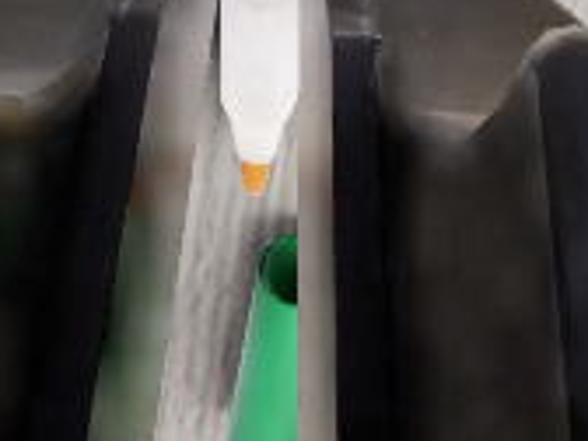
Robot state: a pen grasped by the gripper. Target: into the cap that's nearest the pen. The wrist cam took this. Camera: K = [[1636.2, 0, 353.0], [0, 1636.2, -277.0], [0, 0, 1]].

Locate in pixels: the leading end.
(254, 191)
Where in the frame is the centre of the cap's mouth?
(304, 270)
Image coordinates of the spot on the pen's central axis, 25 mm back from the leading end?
(262, 37)
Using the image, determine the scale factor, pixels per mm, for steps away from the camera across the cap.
7.3
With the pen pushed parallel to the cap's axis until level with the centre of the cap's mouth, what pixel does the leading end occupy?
(242, 267)
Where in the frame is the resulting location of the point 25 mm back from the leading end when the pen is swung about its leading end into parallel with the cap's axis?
(277, 35)
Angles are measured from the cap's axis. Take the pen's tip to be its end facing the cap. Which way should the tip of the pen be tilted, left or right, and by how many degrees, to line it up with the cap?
Left, 3.5 degrees
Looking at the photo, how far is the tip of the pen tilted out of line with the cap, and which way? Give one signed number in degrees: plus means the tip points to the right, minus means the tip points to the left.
3.5°
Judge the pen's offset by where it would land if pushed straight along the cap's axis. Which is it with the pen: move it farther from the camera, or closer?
Move it farther from the camera, 1.1 mm.
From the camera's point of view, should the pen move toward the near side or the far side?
Toward the far side.
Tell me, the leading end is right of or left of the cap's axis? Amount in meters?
left, 0.0072 m
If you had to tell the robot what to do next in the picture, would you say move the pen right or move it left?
I'd say move it right.
